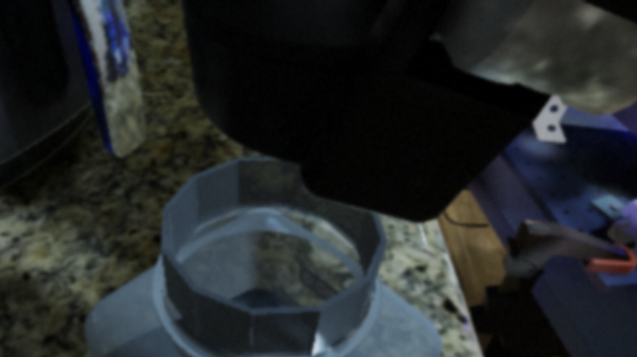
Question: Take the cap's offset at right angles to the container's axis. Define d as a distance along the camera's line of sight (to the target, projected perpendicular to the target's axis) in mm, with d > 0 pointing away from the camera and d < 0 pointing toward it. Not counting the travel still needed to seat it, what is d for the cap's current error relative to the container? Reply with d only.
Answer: 7
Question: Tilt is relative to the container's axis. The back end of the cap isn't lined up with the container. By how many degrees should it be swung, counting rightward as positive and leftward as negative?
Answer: +5°
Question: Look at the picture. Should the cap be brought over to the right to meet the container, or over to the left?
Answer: left
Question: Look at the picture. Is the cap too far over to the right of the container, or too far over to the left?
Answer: right
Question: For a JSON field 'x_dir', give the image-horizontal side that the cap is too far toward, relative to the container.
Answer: right
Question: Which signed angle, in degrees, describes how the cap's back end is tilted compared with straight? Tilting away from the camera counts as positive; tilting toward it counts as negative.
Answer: -4°
